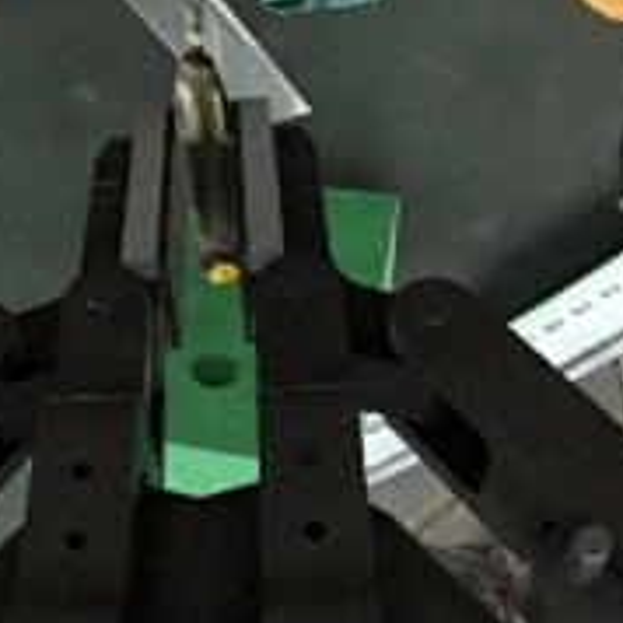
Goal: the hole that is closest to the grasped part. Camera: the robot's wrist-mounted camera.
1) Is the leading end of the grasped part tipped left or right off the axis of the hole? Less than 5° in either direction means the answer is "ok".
ok
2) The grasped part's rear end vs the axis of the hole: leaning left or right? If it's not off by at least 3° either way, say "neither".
neither
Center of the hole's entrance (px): [214, 370]
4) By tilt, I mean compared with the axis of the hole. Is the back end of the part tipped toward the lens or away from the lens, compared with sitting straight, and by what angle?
Away from the lens, 2.2°
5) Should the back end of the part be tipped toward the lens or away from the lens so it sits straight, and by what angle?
Toward the lens, 2.2°
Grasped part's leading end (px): [221, 273]
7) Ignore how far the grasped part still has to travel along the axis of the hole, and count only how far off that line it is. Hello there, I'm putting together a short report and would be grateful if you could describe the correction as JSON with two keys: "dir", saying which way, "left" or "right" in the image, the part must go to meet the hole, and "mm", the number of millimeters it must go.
{"dir": "left", "mm": 3.5}
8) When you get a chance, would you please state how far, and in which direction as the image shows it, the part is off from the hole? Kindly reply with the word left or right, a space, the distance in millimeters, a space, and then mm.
right 3.5 mm
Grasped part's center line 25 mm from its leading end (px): [210, 176]
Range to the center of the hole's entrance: 21.9 cm
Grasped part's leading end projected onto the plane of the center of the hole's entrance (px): [230, 369]
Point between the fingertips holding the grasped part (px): [208, 168]
